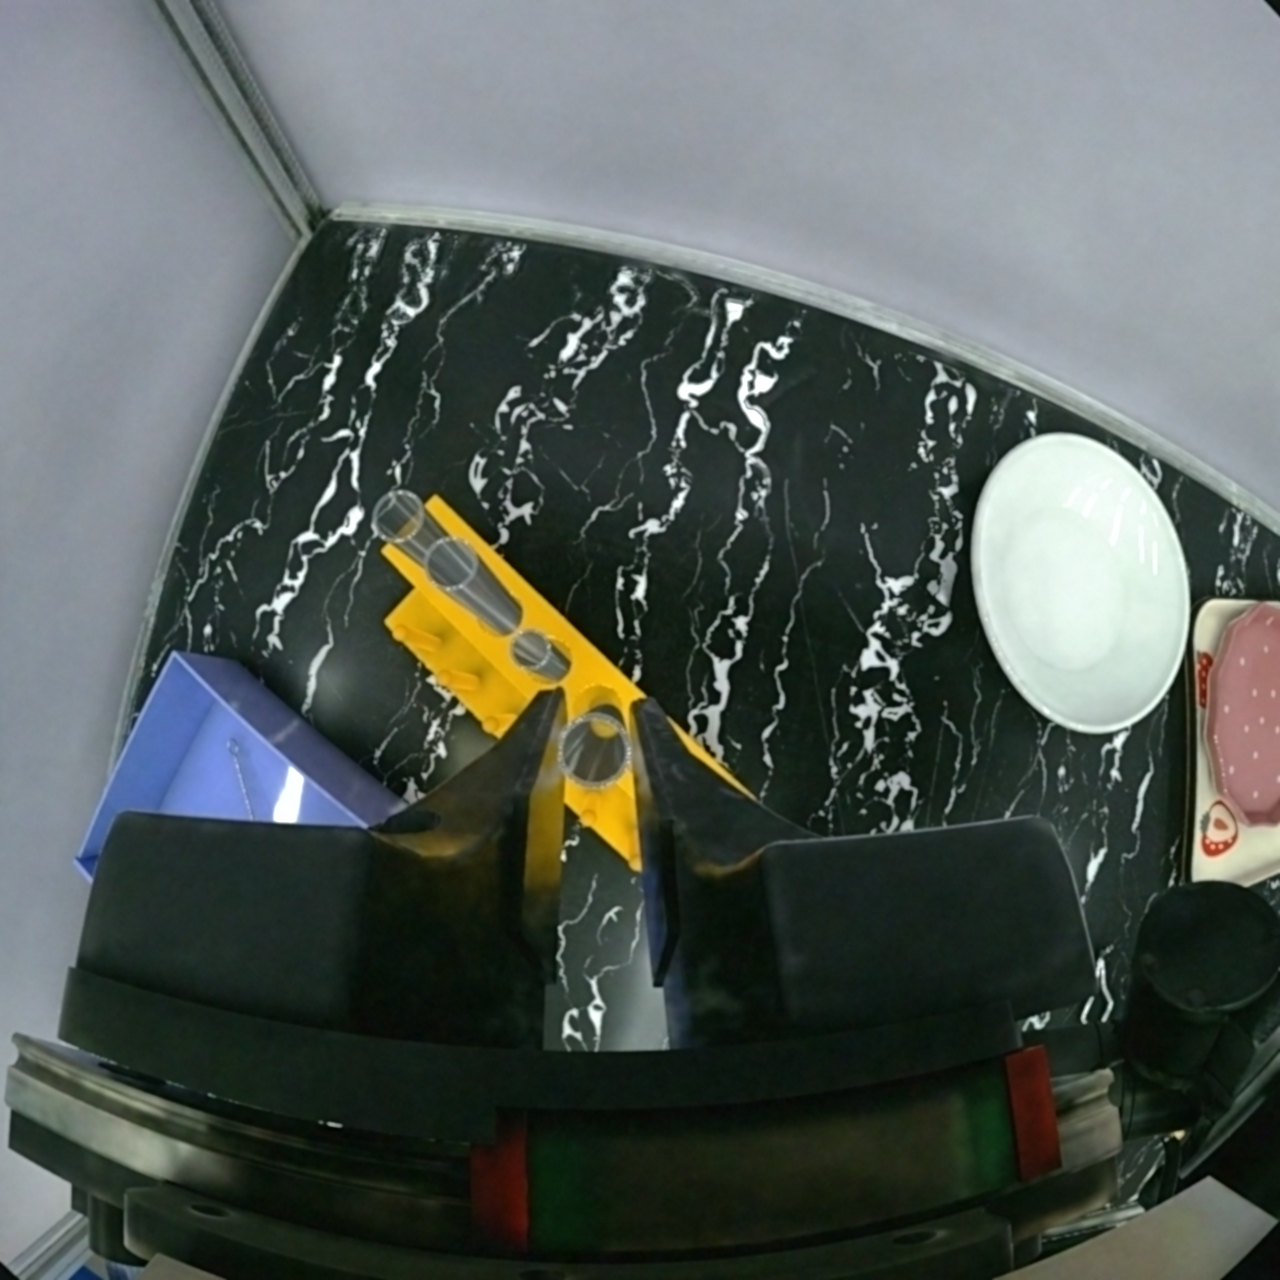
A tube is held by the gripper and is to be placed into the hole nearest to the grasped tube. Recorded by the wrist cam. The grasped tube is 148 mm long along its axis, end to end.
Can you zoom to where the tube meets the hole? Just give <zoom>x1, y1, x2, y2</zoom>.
<zoom>570, 650, 700, 780</zoom>
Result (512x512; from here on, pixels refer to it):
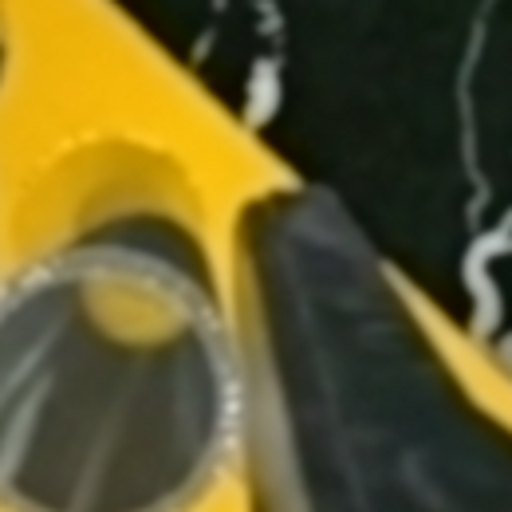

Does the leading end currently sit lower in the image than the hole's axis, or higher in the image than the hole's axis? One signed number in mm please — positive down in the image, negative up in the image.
5.3

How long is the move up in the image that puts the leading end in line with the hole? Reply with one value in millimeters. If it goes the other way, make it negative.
5.3

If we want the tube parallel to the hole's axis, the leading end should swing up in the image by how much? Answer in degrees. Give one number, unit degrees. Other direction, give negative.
-1.1

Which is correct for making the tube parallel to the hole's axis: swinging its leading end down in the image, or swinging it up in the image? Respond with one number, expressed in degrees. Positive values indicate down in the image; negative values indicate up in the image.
1.1

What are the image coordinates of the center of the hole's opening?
[110, 228]

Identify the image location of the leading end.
[143, 278]

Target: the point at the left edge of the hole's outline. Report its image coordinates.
[15, 228]

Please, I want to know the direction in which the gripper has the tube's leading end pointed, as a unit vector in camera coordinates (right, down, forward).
[-0.03, 0.08, 1.00]

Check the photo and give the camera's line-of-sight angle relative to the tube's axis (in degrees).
2.6°

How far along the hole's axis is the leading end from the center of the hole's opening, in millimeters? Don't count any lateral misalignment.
Unclear from nearly end-on: roughly 13 to 44 mm. A look from the side would help.

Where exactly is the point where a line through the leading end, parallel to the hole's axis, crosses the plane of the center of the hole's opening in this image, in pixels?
[146, 274]
